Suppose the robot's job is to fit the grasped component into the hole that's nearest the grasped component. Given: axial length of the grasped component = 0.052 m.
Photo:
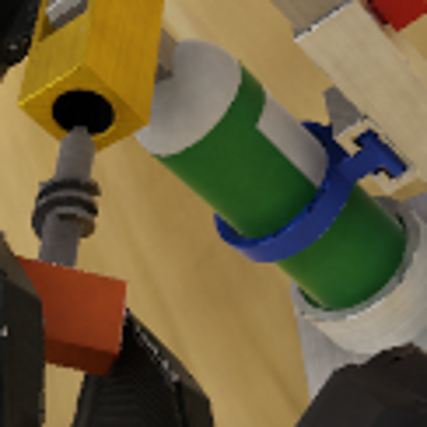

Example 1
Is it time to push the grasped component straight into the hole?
Yes. It's lined up and straight, so guide it straight in.
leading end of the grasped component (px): (81, 129)
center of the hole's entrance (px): (82, 114)
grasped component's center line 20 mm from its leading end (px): (66, 206)
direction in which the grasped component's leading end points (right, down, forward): [0.15, -0.81, 0.57]
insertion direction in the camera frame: [0.14, -0.80, 0.58]
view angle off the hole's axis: 45°

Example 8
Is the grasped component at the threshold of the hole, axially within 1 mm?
no
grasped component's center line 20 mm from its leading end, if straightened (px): (67, 205)
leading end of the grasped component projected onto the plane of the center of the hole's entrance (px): (84, 108)
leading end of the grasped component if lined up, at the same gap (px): (78, 136)
